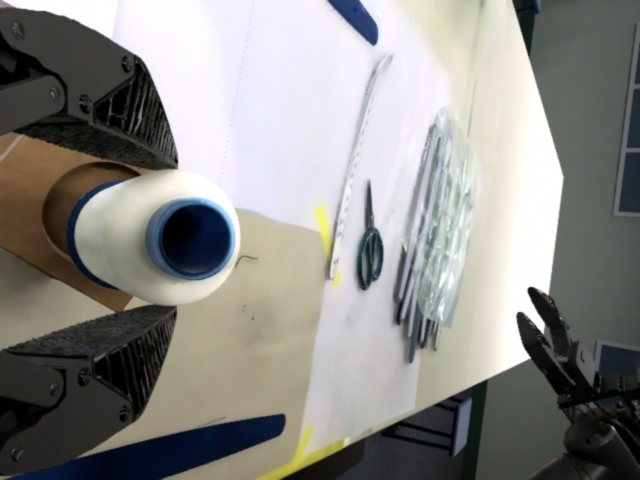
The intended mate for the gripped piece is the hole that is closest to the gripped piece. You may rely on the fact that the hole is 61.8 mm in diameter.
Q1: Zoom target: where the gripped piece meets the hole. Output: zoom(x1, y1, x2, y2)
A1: zoom(0, 70, 350, 420)
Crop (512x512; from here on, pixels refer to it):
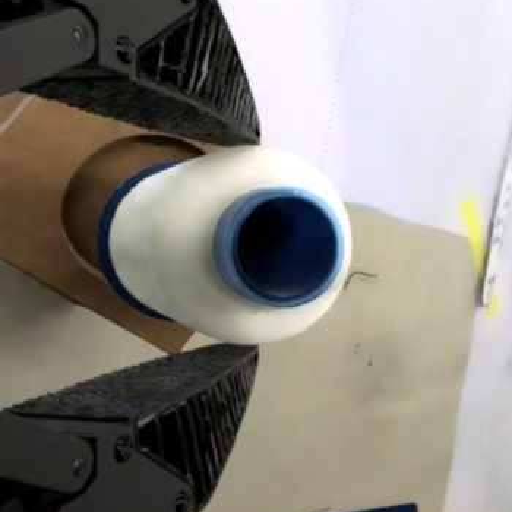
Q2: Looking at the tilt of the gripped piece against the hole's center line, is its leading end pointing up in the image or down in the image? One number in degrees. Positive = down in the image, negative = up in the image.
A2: +13
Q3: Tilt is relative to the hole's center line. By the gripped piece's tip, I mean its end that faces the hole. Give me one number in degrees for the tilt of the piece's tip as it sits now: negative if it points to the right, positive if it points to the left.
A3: +3°
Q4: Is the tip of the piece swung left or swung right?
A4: It's swung left.
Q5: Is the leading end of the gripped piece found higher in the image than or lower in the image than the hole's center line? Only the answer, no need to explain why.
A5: lower
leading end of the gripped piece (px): (185, 241)
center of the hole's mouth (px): (153, 215)
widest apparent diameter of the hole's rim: 175 px
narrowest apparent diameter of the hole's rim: 158 px
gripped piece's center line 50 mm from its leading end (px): (220, 242)
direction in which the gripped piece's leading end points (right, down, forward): [-0.54, -0.01, 0.84]
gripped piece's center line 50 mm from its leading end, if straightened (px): (215, 280)
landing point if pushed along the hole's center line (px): (174, 227)
